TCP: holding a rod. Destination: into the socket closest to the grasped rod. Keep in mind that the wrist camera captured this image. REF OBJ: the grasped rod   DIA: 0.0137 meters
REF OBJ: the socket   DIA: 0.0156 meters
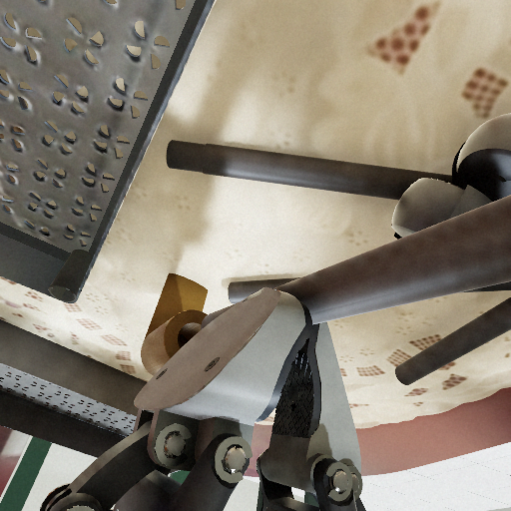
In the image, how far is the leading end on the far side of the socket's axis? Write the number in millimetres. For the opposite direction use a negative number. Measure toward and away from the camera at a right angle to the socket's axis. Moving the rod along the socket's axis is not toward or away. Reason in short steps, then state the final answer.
Leading end at (215, 328), socket at (193, 339)
Gap along the axis ≈ 24.5 mm
Pushed straight in, it lands at (196, 338)
Its miss has a component of 3.2 px away from the camera
Scale that way ≈ 2.03 px/mm
Offset = 3.2 / 2.03 = 1.6 mm
=> 1.6

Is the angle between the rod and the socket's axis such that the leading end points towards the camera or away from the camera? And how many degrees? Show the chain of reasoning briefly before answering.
If it were straight, the rod would be seen about 24° from end-on
It's seen about 24° from end-on
Its back end leans 24 - 24 = 0°
=> 0°

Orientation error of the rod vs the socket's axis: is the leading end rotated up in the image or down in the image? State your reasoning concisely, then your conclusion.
Leading end at (215, 328)
50 mm back along its center line: (276, 310)
If it were straight, that would be at (271, 301)
The difference has a component of 9.9 px down in the image
At about 3.11 px/mm, that's 9.9 / 3.11 = 3.2 mm
Its back end leans asin(3.2 / 50) = 4° that way, so its leading end points up in the image
=> Up
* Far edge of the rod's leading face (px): (228, 322)
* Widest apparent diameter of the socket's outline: 34 px
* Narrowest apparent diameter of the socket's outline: 32 px
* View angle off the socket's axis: 20°
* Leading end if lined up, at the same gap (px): (212, 330)
